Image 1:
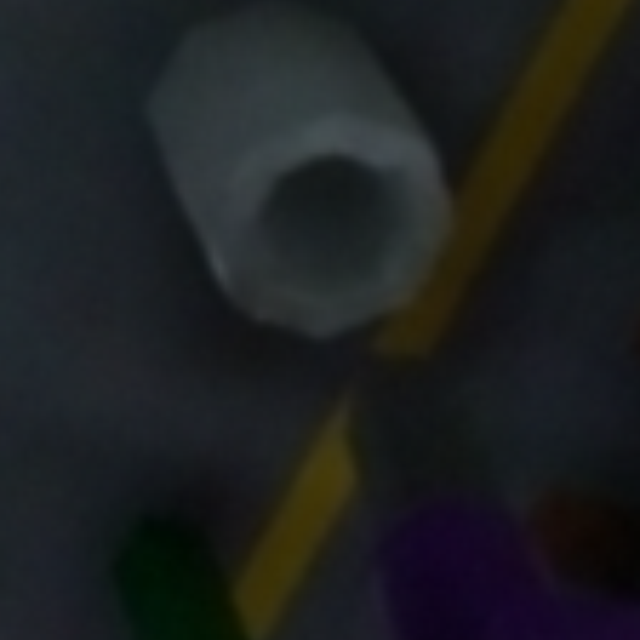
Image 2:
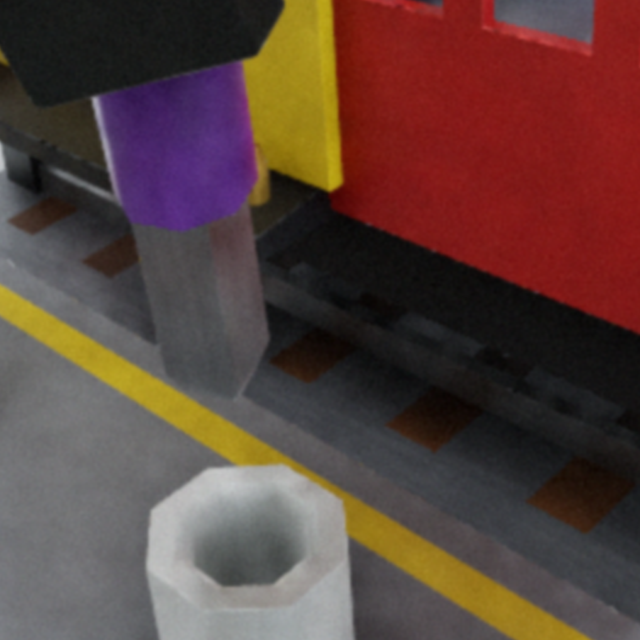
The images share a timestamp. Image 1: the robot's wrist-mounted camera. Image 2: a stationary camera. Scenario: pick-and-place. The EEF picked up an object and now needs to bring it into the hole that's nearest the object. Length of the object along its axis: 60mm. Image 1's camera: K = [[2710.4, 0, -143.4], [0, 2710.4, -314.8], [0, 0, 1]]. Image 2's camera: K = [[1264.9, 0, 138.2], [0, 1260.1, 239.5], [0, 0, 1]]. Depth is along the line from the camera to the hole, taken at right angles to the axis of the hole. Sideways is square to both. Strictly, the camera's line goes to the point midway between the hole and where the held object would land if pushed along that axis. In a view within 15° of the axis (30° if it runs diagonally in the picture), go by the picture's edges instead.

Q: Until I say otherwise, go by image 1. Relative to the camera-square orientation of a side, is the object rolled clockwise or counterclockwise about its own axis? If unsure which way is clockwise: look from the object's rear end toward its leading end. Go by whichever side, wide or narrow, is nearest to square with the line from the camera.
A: clockwise
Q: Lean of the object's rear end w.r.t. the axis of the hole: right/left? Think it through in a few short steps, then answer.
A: Leading end at (391, 380)
30 mm back along its center line: (472, 617)
If it were straight, that would be at (521, 611)
The difference has a component of 45.7 px left
At about 13.76 px/mm, that's 45.7 / 13.76 = 3.3 mm
Its rear end leans asin(3.3 / 30) = 6° that way, so its leading end points right
Answer: left
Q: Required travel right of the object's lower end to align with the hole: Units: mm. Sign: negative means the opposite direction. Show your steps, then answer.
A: Leading end at (391, 380), hole at (333, 227)
Gap along the axis ≈ 24.0 mm
Pushed straight in, it lands at (309, 233)
Its miss has a component of 23.5 px left
Scale that way ≈ 10.95 px/mm
Offset = 23.5 / 10.95 = 2.1 mm
Answer: +2.1
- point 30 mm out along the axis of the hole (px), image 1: (441, 414)
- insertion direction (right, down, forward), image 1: [-0.13, -0.32, 0.94]
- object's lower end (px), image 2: (221, 377)
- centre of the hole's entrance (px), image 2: (246, 532)
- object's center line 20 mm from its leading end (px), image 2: (192, 223)
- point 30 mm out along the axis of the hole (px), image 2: (218, 315)
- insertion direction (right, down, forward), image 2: [0.13, 0.84, 0.53]
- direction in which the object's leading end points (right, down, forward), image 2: [0.17, 0.77, 0.62]
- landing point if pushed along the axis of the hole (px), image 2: (243, 547)
